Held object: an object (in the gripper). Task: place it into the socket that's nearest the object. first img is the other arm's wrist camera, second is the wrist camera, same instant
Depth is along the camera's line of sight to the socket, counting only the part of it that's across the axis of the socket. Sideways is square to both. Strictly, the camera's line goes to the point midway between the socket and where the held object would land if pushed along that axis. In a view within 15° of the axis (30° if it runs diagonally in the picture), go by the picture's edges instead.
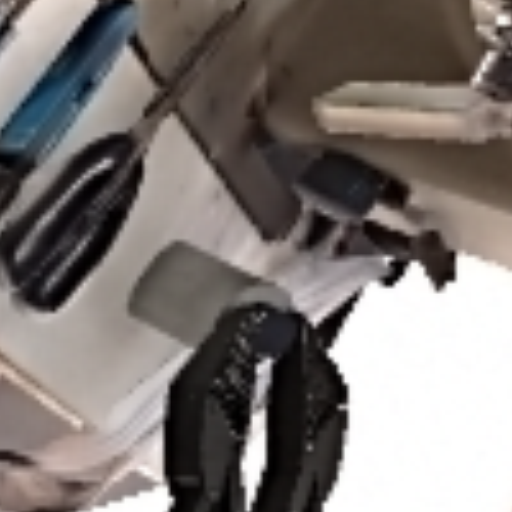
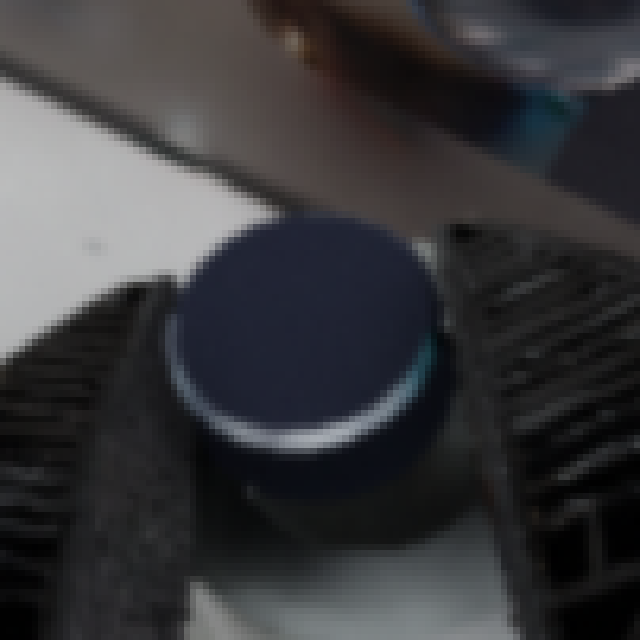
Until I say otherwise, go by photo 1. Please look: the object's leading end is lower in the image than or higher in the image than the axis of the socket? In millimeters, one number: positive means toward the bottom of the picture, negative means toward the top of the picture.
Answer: -0.6
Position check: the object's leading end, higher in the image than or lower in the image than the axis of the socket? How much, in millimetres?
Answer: 0.6 mm higher
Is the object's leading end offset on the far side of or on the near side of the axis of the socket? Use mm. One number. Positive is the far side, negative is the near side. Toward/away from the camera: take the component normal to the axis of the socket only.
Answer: -3.7
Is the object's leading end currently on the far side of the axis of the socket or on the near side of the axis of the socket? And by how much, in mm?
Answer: 3.7 mm to the near side
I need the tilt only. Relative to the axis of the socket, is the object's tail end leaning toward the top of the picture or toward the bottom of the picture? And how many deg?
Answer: 0.8° down
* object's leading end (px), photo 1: (257, 326)
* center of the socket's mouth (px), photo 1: (253, 326)
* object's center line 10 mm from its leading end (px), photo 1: (270, 333)
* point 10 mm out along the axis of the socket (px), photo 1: (267, 332)
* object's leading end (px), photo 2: (322, 389)
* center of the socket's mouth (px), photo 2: (368, 429)
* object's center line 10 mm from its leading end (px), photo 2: (306, 336)
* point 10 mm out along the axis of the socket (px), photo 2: (353, 378)
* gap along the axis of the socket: 6.3 mm
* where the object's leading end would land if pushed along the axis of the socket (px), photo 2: (333, 421)
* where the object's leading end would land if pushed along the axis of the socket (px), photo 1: (249, 322)
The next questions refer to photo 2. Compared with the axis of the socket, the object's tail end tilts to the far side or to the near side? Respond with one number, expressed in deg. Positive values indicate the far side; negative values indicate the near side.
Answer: -1.0
